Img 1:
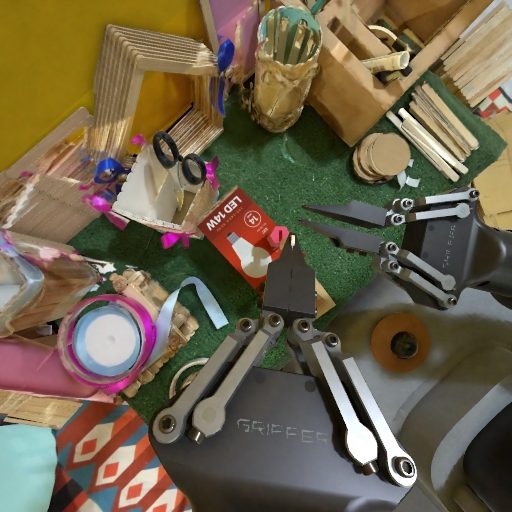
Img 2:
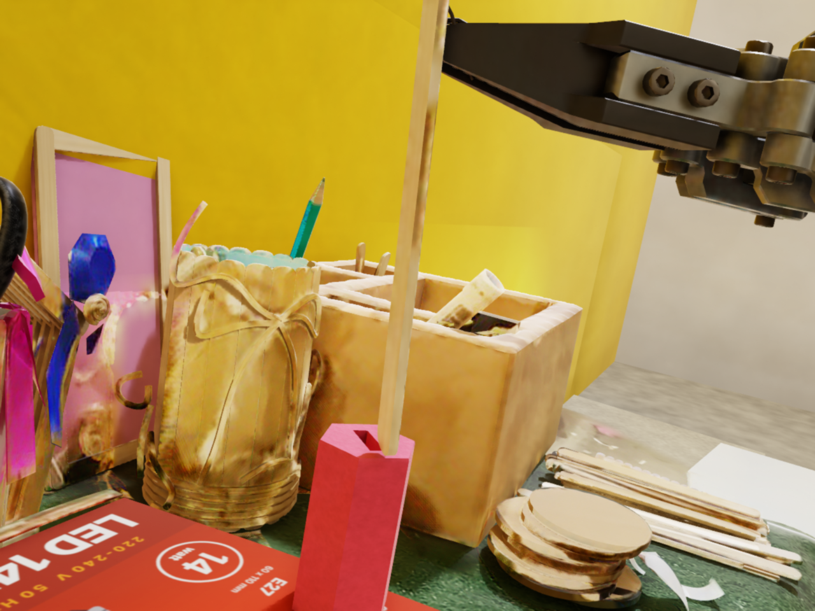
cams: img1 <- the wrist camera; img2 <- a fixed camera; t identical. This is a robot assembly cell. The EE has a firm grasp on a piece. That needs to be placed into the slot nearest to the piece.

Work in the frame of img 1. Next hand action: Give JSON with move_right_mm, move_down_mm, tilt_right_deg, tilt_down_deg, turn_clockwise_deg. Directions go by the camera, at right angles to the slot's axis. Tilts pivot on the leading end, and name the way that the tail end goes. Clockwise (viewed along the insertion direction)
{"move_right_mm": -0.2, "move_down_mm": -9.9, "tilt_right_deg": 5, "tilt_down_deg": -3, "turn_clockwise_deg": -7}
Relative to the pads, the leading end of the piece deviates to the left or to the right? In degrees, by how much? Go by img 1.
right, 1°
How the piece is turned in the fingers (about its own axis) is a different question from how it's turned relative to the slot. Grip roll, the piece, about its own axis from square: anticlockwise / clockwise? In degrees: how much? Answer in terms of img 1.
anticlockwise, 3°
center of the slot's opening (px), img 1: (280, 235)
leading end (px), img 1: (281, 244)
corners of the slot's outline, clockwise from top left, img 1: (278, 230), (282, 230), (282, 240), (279, 241)
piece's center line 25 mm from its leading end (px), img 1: (282, 244)
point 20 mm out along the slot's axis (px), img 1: (283, 233)
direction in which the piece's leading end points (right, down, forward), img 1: [0.04, -0.04, 1.00]
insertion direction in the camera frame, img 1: [-0.05, 0.01, 1.00]
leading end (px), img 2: (386, 450)
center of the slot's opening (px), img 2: (368, 440)
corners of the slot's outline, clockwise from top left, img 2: (352, 430), (367, 430), (385, 450), (370, 450)
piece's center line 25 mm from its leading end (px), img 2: (399, 335)
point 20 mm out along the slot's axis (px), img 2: (383, 352)
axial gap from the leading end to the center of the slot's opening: 1.8 mm
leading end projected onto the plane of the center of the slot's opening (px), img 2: (384, 458)
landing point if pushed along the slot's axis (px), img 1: (280, 244)
